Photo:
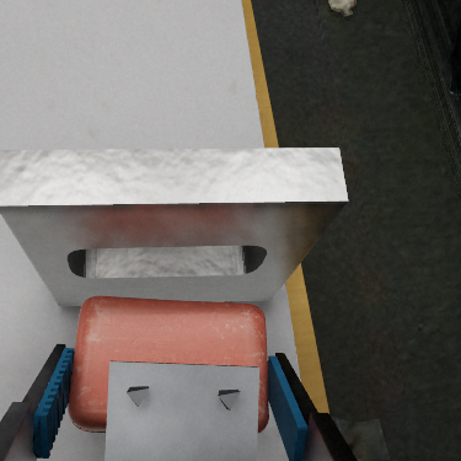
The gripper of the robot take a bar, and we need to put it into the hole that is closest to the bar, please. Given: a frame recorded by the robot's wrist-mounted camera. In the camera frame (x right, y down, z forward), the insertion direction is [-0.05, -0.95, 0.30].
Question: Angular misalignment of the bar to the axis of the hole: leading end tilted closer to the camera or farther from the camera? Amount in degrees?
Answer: 5° farther
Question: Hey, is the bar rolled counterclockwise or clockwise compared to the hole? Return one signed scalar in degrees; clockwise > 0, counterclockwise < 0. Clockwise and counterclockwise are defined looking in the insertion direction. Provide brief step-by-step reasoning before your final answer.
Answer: Across its leading end, its midline runs from x=89, y=301 to x=254, y=309
Matched to the hole, that would run from x=89, y=301 to x=254, y=309
So it's rolled about 0°
Answer: 0
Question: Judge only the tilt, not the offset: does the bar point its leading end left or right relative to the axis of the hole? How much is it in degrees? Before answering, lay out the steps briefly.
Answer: Leading end at x=172, y=305
20 mm back along its center line: x=170, y=349
If it were straight, that would be at x=174, y=350
The difference has a component of 3.9 px left
At about 2.37 px/mm, that's 3.9 / 2.37 = 1.6 mm
Its back end leans asin(1.6 / 20) = 5° that way, so its leading end points right
Answer: 5° right
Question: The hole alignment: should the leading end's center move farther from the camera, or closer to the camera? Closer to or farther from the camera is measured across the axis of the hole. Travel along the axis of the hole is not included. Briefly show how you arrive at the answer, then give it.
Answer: Leading end at x=172, y=305, hole at x=167, y=263
Gap along the axis ≈ 14.9 mm
Pushed straight in, it lands at x=171, y=273
Its miss has a component of 10.4 px farther from the camera
Scale that way ≈ 0.84 px/mm
Offset = 10.4 / 0.84 = 12.4 mm
Answer: Closer
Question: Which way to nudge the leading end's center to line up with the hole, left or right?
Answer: Left
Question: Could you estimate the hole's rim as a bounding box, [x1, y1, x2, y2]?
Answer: [67, 245, 266, 278]
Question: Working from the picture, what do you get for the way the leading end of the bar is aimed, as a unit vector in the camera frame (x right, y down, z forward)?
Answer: [0.03, -0.92, 0.38]
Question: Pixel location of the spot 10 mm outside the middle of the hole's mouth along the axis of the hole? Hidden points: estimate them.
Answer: x=168, y=285
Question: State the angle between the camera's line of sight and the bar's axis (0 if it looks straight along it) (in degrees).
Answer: 68
